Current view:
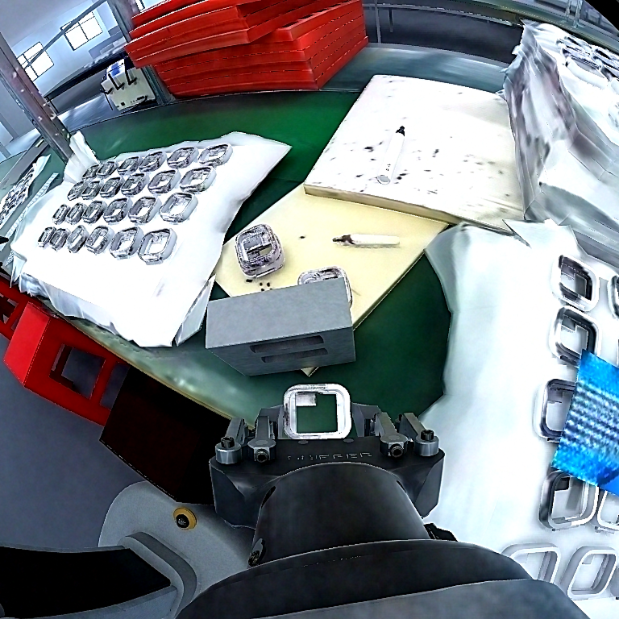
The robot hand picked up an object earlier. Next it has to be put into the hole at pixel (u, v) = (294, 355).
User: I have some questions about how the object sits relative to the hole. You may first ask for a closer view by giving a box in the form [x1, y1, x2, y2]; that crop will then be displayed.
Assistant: [210, 300, 390, 480]
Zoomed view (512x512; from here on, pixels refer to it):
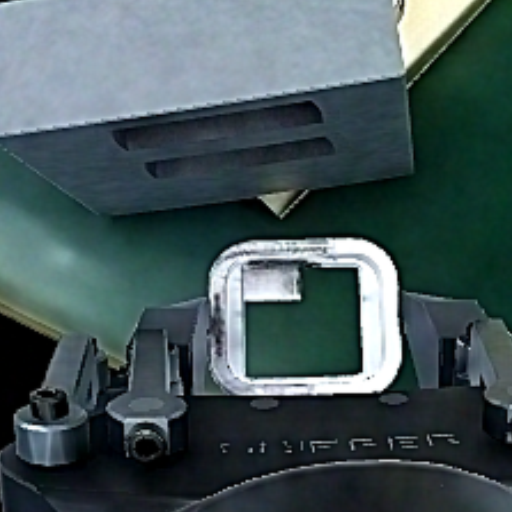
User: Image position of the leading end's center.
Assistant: [301, 239]
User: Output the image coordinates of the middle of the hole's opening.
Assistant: [238, 158]
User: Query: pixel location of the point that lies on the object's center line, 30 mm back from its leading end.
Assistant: [305, 351]
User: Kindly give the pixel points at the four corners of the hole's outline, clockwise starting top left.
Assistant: [138, 163], [330, 135], [336, 153], [155, 179]
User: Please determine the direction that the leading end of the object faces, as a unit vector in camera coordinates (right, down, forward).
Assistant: [-0.02, -0.91, 0.41]
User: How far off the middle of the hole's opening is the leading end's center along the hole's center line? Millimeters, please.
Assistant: 28.4 mm
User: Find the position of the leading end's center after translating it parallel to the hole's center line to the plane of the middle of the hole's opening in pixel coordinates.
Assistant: [290, 140]
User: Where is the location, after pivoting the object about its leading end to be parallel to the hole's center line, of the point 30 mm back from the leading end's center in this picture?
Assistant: [314, 350]
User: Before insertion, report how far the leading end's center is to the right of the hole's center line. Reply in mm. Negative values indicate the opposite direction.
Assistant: +15.1
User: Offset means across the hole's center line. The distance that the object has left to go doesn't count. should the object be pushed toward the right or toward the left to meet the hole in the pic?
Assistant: toward the left
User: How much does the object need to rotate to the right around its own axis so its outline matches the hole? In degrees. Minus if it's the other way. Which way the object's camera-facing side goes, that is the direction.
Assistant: -11
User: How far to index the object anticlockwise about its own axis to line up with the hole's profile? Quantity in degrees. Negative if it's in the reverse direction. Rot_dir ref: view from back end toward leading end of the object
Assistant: +11
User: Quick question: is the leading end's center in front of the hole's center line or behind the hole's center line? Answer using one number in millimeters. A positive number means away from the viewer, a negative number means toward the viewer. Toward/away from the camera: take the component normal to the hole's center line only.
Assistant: -11.8
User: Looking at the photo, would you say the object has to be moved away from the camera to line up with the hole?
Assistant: Yes
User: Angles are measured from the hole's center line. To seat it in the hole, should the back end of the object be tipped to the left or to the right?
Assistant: right
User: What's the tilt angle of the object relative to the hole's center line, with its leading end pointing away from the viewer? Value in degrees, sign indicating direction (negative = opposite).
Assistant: -2
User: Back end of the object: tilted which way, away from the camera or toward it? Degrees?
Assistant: Away from the camera, 2°
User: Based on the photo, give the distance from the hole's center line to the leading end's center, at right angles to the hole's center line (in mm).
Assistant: 19.2 mm
